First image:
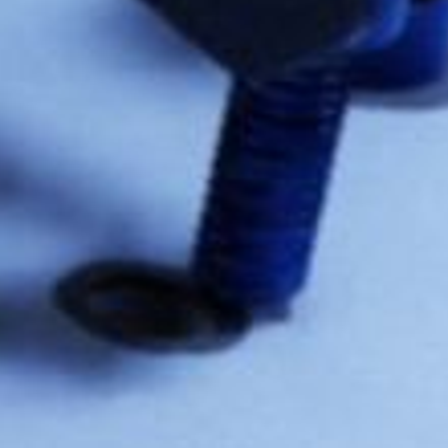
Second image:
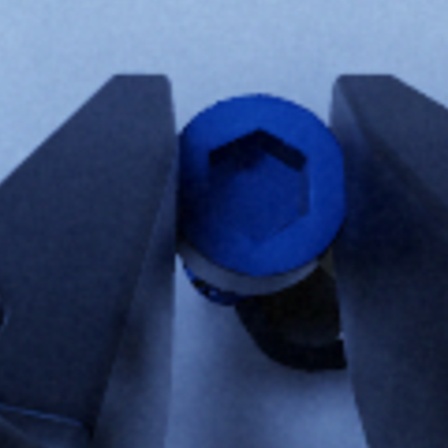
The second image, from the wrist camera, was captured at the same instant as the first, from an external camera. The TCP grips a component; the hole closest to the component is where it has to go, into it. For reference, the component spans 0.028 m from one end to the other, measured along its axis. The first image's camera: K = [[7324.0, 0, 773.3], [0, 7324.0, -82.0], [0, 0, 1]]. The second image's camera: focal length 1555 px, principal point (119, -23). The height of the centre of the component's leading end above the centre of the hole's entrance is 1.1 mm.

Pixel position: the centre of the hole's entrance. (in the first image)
(152, 306)
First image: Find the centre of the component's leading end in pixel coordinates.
(246, 277)
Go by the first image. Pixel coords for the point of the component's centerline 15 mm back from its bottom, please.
(291, 81)
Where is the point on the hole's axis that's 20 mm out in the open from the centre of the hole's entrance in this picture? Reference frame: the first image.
(208, 41)
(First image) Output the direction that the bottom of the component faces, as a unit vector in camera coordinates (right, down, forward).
[-0.23, 0.89, 0.39]
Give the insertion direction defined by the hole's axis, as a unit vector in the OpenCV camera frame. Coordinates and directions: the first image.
[-0.22, 0.89, 0.39]
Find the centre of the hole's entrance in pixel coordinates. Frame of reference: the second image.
(311, 293)
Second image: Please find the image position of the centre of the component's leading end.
(228, 256)
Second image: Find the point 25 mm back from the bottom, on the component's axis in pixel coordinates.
(254, 192)
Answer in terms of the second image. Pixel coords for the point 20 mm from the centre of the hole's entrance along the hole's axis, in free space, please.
(347, 251)
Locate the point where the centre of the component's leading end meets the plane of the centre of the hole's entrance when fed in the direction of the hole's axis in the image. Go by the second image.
(227, 259)
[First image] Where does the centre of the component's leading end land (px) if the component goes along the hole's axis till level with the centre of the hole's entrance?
(243, 292)
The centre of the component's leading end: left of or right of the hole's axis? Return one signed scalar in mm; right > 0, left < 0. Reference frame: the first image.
5.8
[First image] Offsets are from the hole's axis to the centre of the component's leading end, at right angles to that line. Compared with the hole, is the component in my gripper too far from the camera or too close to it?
It's too far from the camera.
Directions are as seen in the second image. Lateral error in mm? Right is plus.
-7.0 mm
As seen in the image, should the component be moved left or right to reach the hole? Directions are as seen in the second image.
Right
